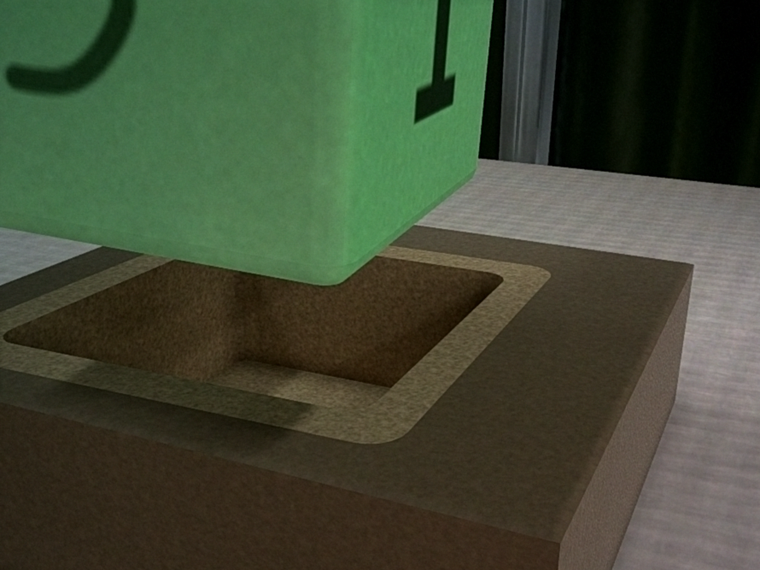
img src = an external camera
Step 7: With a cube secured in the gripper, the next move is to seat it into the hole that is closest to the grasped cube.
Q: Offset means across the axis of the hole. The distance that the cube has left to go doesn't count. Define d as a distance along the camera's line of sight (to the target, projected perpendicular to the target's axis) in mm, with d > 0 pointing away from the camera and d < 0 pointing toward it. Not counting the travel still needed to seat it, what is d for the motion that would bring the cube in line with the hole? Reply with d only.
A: 15
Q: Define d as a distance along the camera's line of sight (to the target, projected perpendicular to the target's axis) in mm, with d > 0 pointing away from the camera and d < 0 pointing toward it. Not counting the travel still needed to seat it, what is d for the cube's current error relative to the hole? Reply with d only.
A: -15
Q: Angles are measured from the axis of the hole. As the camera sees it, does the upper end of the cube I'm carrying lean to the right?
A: Yes
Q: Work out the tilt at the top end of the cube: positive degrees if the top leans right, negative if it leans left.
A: +2.6°
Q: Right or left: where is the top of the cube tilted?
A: right
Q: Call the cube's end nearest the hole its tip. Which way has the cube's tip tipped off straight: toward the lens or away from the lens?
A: Away from the lens, by 2.0°.
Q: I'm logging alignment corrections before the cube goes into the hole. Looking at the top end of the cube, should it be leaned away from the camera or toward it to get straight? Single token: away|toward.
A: away
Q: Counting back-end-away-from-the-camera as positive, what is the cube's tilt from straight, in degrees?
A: -2.0 degrees
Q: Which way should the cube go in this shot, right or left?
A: It should go right.
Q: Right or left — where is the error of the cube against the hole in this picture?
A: Left
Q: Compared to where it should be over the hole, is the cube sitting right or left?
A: left
